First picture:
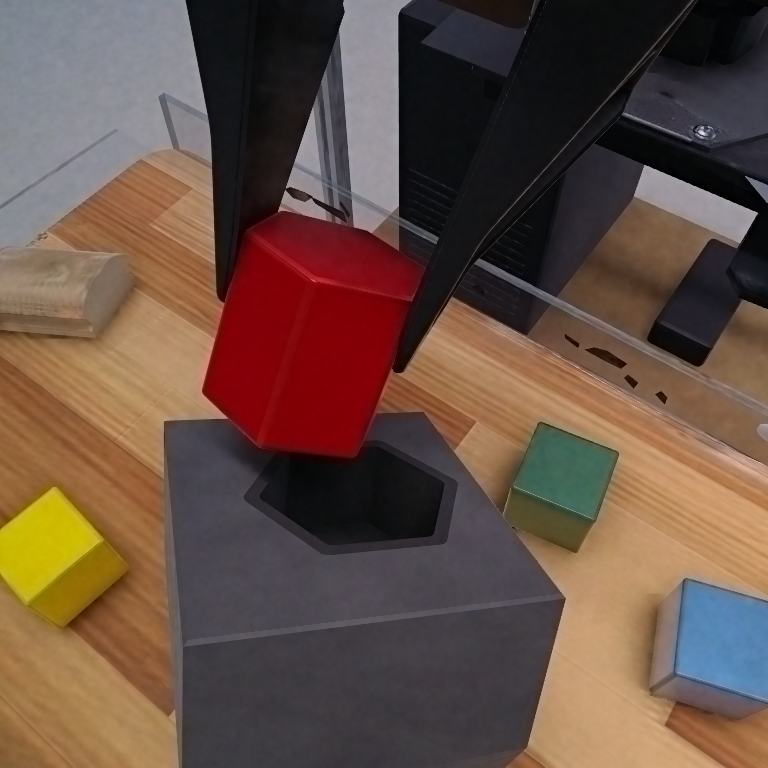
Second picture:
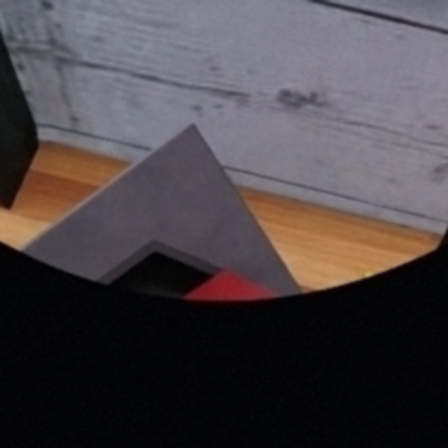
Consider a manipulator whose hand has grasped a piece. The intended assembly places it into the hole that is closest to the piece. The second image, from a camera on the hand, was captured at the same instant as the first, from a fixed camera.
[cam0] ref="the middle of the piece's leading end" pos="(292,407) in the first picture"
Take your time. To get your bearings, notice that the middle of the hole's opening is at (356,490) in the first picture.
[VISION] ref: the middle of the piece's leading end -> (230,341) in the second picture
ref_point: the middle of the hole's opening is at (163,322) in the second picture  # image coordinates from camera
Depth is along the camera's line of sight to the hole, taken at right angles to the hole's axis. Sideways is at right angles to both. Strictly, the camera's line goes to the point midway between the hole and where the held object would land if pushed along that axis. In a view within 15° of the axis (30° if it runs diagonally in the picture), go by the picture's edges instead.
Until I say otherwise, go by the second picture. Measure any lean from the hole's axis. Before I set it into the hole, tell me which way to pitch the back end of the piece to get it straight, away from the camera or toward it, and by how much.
Away from the camera by 6°
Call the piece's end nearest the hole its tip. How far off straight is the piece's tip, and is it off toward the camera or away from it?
6°, away from the camera
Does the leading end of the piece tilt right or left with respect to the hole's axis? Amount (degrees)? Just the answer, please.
Right, 12°
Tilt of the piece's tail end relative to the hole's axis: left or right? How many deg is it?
Left, 12°
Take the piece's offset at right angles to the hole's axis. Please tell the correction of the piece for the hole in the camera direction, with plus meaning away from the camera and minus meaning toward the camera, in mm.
-7.9 mm
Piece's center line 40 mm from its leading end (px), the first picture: (344,251)
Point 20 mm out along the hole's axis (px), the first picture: (365,414)
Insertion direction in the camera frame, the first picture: [-0.11, 0.91, 0.40]
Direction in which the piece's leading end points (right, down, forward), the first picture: [-0.33, 0.83, 0.45]
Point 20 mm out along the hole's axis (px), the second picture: (169,344)
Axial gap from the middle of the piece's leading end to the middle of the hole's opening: 1.66 cm
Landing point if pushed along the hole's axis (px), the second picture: (219,323)
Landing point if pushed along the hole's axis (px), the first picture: (287,468)
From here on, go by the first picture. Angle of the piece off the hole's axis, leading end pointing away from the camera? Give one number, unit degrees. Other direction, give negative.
+5
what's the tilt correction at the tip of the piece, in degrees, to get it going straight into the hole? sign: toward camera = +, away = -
+5°
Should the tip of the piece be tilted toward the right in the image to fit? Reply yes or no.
yes
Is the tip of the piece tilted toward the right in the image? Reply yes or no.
no
